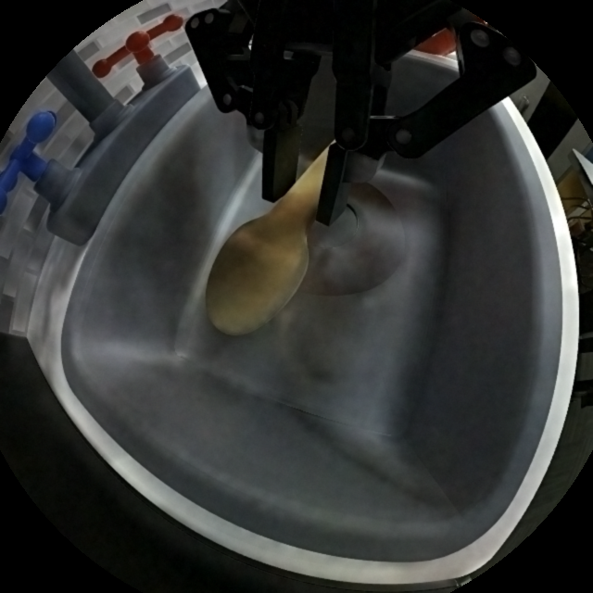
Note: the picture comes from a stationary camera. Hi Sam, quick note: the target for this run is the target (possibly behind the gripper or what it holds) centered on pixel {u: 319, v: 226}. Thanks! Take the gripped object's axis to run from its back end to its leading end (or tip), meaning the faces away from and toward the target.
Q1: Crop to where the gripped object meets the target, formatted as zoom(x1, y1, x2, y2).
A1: zoom(80, 20, 450, 390)
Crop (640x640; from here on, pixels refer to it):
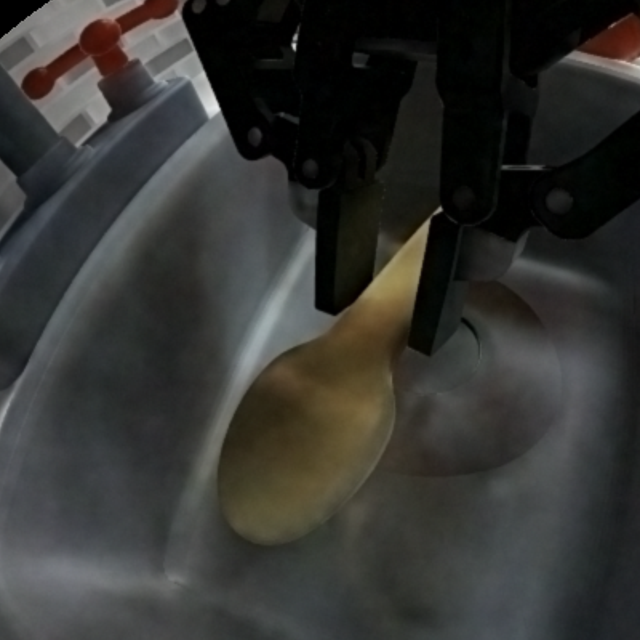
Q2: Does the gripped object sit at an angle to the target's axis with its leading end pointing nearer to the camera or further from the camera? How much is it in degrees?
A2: 0°
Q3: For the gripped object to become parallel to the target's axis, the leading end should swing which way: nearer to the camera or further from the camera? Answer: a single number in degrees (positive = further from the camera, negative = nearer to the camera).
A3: 0
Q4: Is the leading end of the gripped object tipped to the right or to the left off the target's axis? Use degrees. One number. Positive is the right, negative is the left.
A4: -1
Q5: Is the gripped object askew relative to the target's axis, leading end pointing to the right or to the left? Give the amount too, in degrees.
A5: left, 1°
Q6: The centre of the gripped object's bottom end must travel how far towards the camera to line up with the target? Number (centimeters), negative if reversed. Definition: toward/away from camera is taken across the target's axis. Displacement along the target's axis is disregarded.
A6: 0.43
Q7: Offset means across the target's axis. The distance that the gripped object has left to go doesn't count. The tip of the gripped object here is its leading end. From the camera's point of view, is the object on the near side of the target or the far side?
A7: The far side.
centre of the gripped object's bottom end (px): x=405, y=311
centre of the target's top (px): x=414, y=357
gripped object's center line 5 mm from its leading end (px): x=404, y=301
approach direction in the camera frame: [0.16, 0.24, 0.96]
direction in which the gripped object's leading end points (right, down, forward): [0.14, 0.25, 0.96]
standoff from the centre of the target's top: 2.04 cm
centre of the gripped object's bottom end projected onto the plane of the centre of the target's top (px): x=410, y=347
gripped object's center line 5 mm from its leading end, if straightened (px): x=403, y=301
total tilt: 2°
